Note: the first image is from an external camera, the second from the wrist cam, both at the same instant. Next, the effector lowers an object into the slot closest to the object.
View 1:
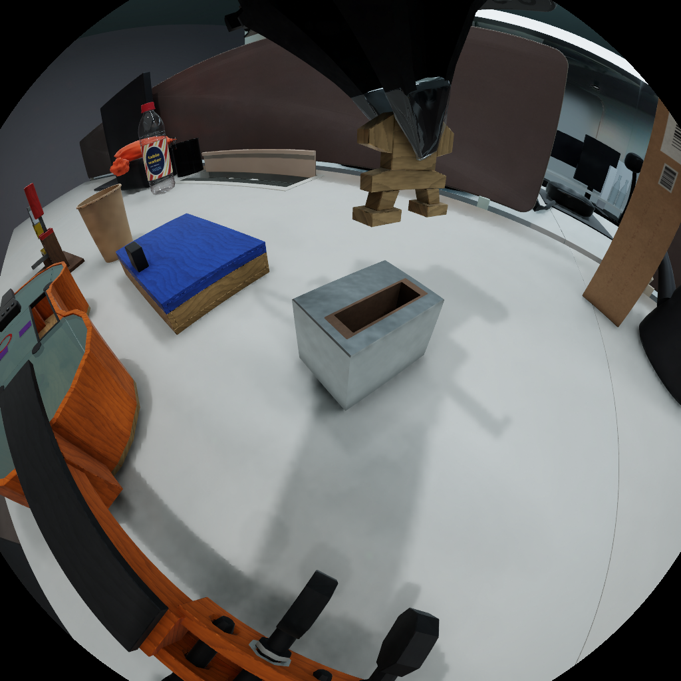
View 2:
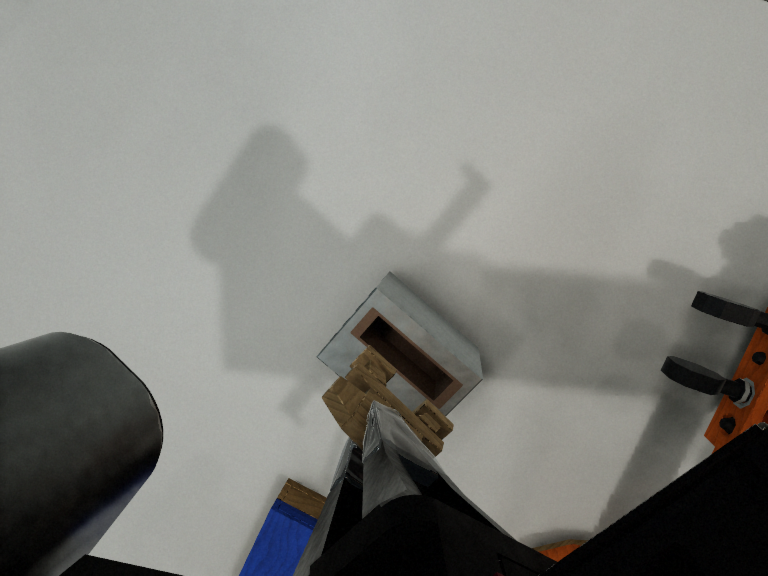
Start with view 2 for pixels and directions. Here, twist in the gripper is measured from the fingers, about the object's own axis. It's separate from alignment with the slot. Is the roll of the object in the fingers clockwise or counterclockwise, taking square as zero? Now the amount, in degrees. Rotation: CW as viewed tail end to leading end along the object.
clockwise, 1°
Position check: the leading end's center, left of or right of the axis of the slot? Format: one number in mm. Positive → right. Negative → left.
2.6
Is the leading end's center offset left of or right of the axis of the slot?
right
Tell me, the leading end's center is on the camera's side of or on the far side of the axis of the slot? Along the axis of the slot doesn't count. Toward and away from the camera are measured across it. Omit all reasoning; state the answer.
camera's side
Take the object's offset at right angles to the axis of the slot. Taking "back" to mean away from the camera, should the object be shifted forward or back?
back
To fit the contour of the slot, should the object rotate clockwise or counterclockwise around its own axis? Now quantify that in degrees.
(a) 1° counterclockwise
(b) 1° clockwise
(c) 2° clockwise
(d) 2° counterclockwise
d
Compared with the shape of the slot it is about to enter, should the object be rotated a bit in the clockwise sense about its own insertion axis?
No
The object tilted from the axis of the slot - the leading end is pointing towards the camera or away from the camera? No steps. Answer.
towards
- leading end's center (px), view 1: [404, 215]
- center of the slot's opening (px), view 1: [380, 304]
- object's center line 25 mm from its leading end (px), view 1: [410, 156]
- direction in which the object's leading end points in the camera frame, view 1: [-0.01, 0.74, 0.67]
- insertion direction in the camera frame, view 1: [-0.03, 0.67, 0.74]
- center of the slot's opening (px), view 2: [406, 358]
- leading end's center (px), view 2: [402, 392]
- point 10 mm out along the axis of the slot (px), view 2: [404, 365]
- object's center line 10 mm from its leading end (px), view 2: [397, 404]
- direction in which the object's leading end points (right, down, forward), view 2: [0.24, -0.23, 0.94]
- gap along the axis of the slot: 52.3 mm
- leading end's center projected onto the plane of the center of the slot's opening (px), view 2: [413, 350]
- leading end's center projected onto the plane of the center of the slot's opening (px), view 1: [387, 310]
